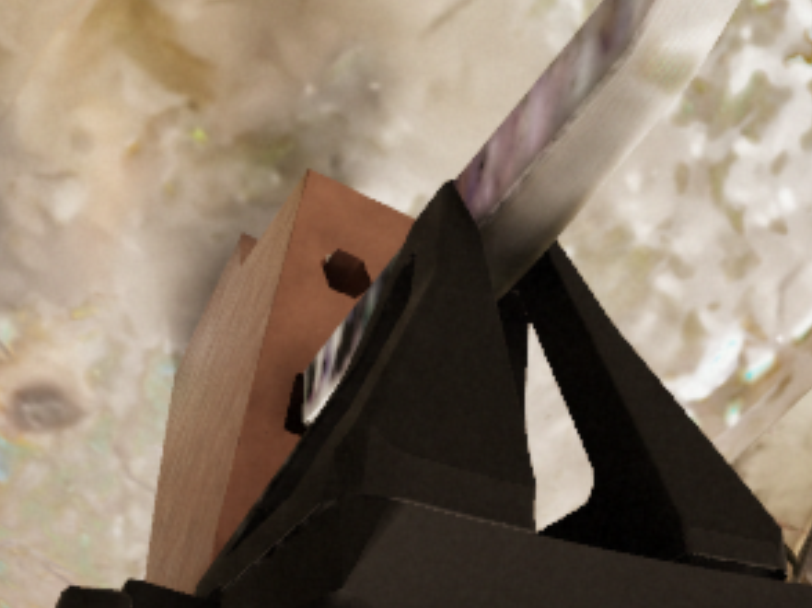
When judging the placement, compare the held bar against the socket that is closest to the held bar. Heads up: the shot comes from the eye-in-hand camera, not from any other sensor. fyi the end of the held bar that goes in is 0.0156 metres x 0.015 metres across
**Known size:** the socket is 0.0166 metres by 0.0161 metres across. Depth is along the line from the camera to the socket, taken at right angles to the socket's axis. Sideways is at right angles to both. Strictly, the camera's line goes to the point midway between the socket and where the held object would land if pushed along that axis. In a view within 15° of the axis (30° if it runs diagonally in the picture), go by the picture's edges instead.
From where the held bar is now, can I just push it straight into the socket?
No. Swing the held bar's tail end 2.9° down in the image and 3.9° farther from the camera, pivoting on its leading end. Twist it 10.9° clockwise, as seen from its tail end. Move the held bar 2 mm closer to the camera. Then push it straight in.
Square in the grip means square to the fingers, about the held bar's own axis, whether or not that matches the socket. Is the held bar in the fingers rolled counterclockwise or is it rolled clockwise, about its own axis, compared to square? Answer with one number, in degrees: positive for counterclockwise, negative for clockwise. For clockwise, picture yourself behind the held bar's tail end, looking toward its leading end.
+9.6
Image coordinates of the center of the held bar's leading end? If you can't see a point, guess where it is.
(331, 403)
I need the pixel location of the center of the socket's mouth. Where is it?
(319, 411)
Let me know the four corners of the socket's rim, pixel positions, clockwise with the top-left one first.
(295, 371), (354, 394), (344, 452), (283, 430)
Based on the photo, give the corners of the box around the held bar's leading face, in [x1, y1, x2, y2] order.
[301, 369, 360, 436]
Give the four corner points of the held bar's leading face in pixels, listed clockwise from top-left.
(302, 369), (359, 379), (360, 436), (301, 428)
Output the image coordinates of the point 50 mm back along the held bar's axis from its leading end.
(421, 301)
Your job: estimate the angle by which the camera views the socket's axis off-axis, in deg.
34.5°
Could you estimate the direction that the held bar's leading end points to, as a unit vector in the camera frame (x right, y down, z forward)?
[-0.43, 0.59, 0.69]
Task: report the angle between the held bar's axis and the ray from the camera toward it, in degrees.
31.6°
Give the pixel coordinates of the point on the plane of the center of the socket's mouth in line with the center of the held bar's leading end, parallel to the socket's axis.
(325, 408)
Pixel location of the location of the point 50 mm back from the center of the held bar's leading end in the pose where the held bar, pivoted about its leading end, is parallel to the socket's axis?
(440, 301)
